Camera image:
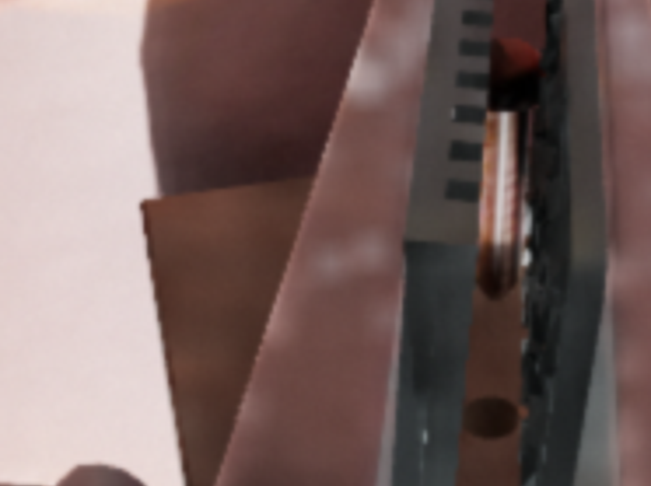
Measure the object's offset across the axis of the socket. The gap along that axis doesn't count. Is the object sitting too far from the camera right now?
Yes
